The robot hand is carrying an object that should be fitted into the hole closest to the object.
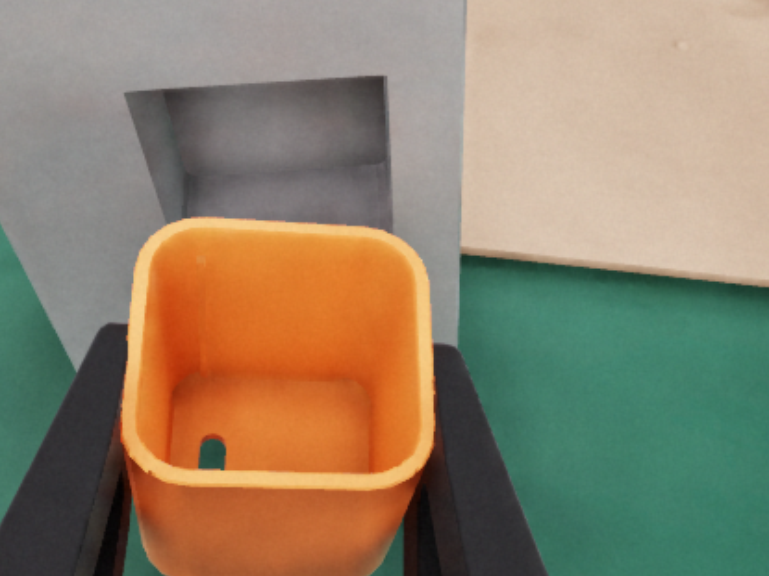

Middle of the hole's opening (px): (273, 182)
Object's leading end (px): (279, 301)
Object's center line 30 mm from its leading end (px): (272, 527)
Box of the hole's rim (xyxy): [123, 74, 396, 271]
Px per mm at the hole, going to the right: 7.3
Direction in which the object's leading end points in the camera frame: [-0.04, -0.87, 0.50]
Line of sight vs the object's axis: 57.8 deg
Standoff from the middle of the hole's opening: 22 mm
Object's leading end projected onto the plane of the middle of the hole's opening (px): (278, 172)
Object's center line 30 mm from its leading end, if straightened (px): (280, 519)

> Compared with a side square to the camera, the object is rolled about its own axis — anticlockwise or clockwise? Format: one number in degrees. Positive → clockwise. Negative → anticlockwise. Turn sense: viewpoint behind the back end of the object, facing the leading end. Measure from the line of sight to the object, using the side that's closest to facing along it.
1.9

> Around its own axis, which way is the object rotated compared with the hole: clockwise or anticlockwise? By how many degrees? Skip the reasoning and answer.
Clockwise, 9.7 deg

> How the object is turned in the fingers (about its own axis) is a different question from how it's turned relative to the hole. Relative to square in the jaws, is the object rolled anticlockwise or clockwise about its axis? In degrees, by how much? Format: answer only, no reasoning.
Anticlockwise, 0.5 deg

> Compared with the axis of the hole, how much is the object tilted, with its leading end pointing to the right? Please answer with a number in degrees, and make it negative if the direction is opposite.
1.6

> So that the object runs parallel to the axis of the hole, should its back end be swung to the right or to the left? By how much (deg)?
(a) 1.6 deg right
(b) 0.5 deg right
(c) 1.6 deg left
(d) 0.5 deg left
a

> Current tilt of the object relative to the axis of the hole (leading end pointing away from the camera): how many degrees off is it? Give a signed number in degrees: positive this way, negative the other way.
-4.4

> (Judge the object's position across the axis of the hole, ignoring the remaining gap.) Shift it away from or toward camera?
Away

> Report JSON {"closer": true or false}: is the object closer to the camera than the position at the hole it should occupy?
{"closer": true}

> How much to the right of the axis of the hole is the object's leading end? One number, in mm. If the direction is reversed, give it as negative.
1

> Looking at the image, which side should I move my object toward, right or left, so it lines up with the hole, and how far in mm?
Left, 1 mm
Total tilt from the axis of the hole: 4.7 deg
